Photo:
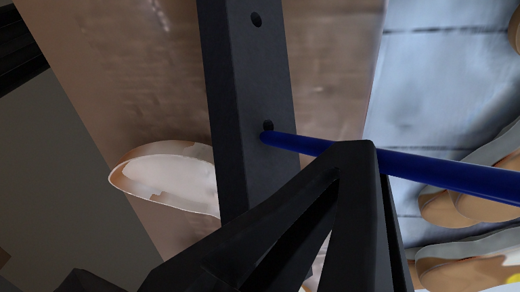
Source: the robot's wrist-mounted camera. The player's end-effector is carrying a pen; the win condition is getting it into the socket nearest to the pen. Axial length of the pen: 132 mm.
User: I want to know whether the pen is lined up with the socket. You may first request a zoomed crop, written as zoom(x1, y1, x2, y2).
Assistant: zoom(220, 80, 320, 180)
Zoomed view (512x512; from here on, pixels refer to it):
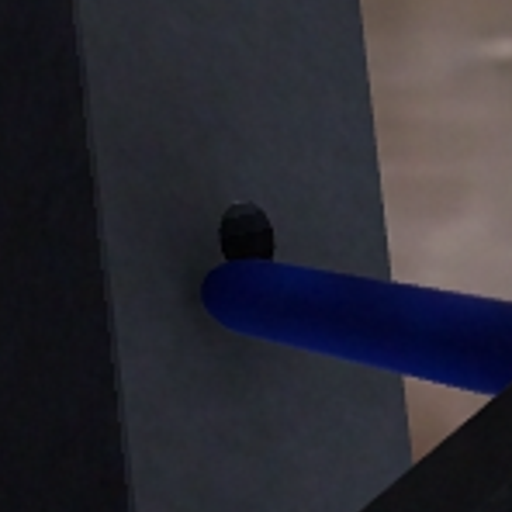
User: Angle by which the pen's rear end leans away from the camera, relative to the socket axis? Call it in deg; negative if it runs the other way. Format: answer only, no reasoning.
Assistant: -13
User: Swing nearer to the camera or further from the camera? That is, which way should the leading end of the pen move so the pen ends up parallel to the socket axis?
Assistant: nearer
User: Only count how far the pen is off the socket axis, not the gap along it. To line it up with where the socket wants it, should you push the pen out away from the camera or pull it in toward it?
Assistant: Push out
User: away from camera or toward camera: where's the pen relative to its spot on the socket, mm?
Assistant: toward camera, 8.2 mm
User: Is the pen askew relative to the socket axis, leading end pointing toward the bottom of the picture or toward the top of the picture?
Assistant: up
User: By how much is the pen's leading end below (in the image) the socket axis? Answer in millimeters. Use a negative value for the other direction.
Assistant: +5.2
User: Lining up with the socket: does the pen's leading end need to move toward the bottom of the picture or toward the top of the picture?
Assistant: up
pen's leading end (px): (224, 291)
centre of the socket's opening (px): (247, 239)
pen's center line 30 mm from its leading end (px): (412, 330)
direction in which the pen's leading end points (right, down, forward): [-0.54, -0.14, 0.83]
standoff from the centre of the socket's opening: 3.2 mm
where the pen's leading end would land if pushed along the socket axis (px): (203, 294)
